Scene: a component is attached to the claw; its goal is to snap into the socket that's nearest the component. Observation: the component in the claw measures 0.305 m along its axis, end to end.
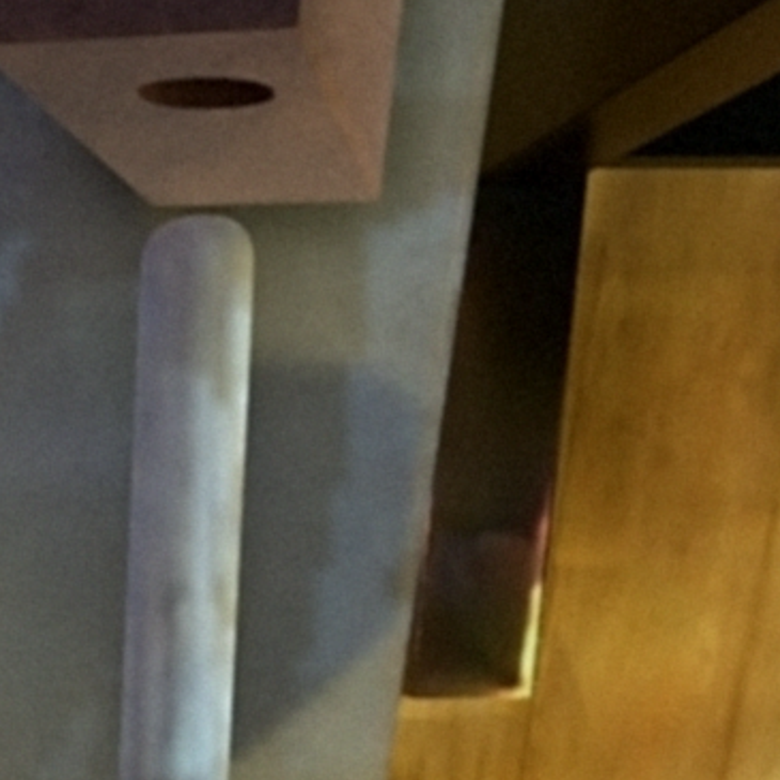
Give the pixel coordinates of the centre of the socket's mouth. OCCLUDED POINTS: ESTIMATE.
(205, 93)
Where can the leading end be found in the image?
(199, 220)
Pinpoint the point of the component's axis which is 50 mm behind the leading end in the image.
(179, 729)
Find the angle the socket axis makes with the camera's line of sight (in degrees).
76.3 deg
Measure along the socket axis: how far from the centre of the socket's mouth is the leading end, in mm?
10.5 mm
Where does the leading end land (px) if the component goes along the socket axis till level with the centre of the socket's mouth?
(209, 100)
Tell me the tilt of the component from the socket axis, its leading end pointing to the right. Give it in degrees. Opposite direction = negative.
-2.6
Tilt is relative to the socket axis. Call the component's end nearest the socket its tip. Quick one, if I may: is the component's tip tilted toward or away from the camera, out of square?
Away
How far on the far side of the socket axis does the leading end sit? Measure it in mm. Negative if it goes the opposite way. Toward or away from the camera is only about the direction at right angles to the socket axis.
2.3
